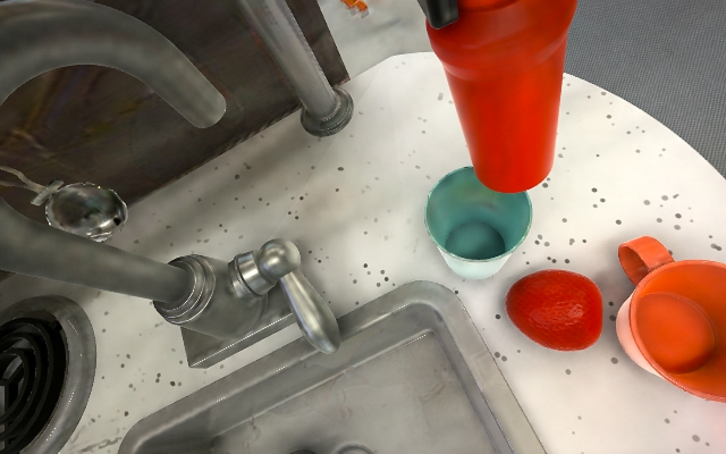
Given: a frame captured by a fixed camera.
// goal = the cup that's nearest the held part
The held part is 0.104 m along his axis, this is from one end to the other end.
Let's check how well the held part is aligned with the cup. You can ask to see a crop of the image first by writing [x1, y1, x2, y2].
[290, 0, 670, 380]
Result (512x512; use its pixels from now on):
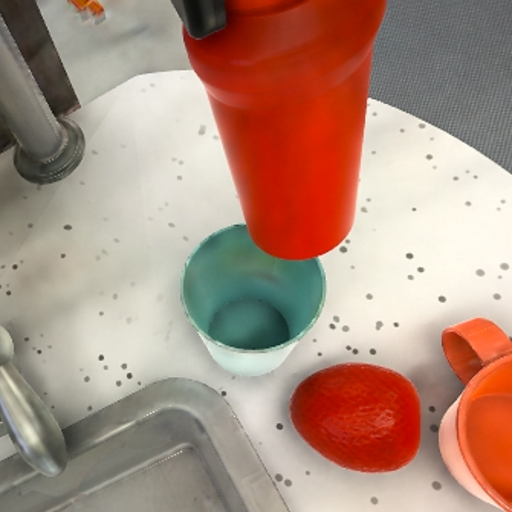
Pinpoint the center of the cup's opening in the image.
(250, 284)
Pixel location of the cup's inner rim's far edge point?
(259, 225)
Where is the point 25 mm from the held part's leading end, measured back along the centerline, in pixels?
(293, 166)
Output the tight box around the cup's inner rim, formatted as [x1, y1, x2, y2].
[184, 225, 322, 349]
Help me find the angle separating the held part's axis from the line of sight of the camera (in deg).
35
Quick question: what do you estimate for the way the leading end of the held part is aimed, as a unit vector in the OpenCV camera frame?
[0.39, 0.44, 0.81]
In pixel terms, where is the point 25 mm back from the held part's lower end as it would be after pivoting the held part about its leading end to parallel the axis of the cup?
(309, 175)
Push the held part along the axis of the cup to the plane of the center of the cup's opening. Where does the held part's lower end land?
(293, 243)
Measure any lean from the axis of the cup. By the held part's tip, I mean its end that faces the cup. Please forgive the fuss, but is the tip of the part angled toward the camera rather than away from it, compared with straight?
Yes
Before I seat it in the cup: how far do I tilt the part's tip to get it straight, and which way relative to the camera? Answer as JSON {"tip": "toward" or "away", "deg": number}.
{"tip": "away", "deg": 6}
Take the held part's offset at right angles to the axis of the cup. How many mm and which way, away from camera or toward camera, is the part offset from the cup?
16.8 mm away from the camera.
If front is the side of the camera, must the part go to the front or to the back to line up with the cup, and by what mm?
To the front, 16.8 mm.
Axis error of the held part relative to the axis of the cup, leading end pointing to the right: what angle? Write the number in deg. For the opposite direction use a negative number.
9
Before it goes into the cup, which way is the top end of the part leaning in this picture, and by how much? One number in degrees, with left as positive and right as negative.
9°
